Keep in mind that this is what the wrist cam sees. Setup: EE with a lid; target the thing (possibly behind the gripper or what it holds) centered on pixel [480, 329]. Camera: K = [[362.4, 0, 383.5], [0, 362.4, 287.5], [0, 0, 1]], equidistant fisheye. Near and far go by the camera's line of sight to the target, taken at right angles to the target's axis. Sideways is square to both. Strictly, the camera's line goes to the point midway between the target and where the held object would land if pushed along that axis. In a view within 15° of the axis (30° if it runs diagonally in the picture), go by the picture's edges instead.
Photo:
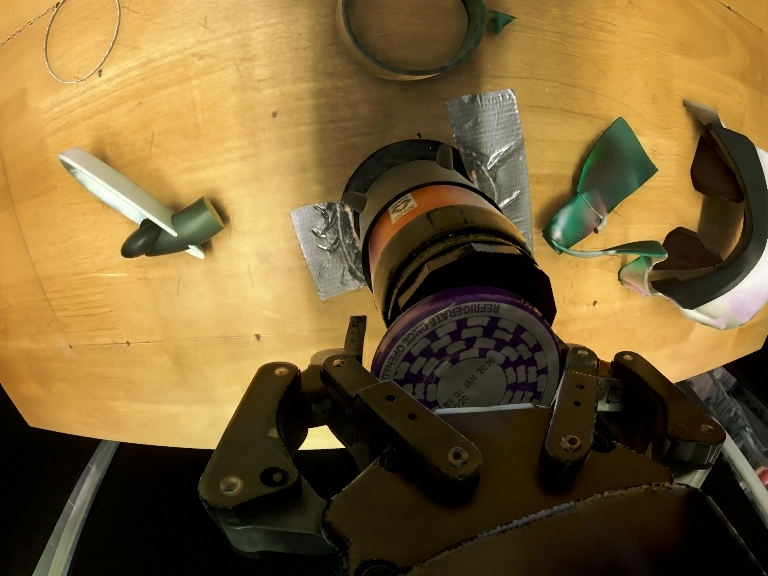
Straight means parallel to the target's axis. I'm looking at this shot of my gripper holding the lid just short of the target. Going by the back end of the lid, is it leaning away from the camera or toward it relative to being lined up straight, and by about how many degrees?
Toward the camera, 11°
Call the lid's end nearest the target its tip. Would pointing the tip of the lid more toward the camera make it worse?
No
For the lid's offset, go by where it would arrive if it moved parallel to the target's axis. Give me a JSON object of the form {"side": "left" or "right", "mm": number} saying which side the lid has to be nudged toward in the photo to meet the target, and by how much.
{"side": "right", "mm": 11.1}
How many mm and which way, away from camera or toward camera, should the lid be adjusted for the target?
9.7 mm toward the camera.
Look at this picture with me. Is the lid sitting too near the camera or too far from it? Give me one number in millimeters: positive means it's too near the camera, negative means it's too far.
-9.7 mm
